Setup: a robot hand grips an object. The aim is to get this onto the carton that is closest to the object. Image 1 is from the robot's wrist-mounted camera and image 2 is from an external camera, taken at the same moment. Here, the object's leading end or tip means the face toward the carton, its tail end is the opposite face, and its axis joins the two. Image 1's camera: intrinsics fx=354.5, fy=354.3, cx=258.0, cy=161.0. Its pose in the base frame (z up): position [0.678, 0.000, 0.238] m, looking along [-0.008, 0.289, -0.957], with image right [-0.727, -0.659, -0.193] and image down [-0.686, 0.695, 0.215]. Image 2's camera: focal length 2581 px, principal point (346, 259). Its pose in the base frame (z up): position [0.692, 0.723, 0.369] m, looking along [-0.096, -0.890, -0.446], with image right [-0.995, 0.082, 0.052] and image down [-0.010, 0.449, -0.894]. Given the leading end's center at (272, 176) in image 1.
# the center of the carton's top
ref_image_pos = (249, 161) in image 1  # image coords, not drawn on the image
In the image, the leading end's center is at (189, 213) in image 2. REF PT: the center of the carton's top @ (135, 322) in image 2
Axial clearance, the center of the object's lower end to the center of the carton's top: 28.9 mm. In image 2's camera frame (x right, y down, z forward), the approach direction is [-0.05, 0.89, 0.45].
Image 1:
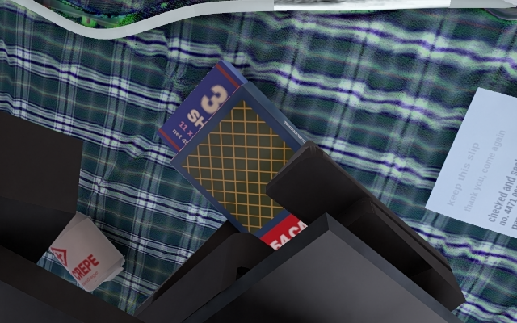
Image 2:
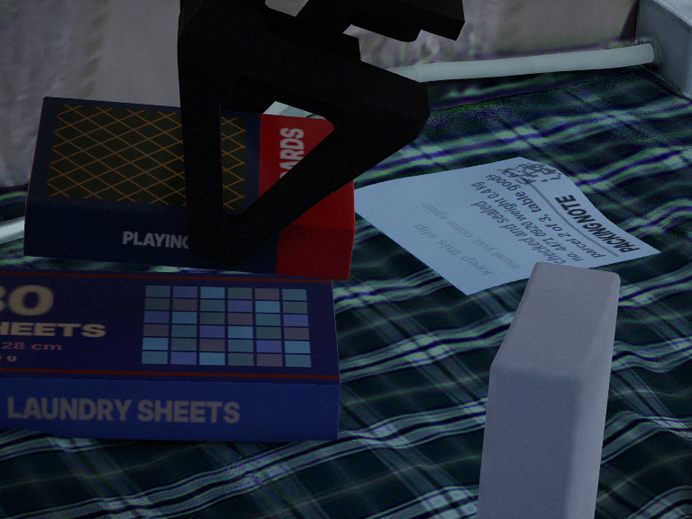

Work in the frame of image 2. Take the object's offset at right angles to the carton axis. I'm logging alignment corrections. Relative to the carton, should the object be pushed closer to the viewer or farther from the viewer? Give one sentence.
It should be pushed closer to the viewer.
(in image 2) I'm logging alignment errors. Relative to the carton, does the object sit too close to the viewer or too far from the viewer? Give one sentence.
It sits too far from the viewer.
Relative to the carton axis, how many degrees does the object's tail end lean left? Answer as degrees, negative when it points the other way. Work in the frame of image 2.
-3
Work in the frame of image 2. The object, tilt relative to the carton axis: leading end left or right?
left
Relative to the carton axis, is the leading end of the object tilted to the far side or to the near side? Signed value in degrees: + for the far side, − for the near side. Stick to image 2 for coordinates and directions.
+7
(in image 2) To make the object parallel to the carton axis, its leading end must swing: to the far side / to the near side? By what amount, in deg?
7° to the near side
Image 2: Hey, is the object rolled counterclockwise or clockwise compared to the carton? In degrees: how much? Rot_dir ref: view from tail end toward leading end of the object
1° clockwise
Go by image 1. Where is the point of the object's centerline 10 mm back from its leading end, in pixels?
(268, 183)
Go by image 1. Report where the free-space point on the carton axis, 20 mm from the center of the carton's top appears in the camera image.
(241, 169)
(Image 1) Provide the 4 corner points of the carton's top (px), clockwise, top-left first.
(220, 58), (351, 192), (275, 256), (154, 133)
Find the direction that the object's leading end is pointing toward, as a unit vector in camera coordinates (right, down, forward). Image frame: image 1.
[0.24, -0.33, 0.91]
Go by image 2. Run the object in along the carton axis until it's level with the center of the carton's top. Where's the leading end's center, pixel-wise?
(187, 302)
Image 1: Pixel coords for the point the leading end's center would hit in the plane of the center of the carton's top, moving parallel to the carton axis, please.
(279, 164)
